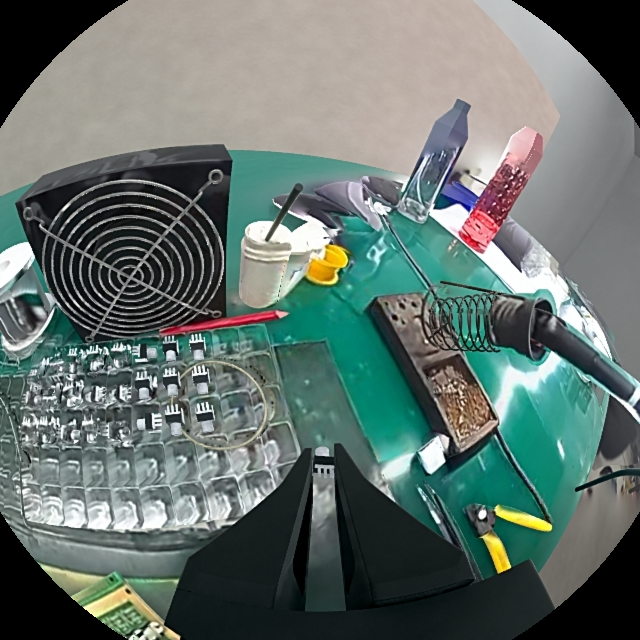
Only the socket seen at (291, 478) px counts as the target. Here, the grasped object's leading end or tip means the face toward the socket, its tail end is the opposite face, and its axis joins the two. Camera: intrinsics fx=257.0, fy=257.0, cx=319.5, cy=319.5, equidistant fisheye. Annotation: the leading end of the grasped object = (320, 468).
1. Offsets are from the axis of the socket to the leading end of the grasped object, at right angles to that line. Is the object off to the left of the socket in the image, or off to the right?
It's off to the right.
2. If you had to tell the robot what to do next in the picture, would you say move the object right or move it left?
I'd say move it left.
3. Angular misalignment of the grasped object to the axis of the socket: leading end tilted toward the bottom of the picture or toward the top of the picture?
down
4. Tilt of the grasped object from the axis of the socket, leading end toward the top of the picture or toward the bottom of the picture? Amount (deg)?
16° down
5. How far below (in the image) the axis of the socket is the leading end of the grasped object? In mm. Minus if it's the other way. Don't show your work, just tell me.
-3
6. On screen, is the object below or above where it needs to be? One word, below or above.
above
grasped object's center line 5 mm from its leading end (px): (322, 464)
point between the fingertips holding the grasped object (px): (323, 456)
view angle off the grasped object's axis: 27°
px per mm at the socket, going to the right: 1.8
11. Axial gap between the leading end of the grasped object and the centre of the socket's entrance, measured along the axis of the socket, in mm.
Unclear when looking along the axis: probably 14 to 30 mm. A side view would settle it.
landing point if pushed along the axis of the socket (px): (308, 474)
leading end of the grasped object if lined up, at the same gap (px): (300, 474)
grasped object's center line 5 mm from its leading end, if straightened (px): (323, 467)
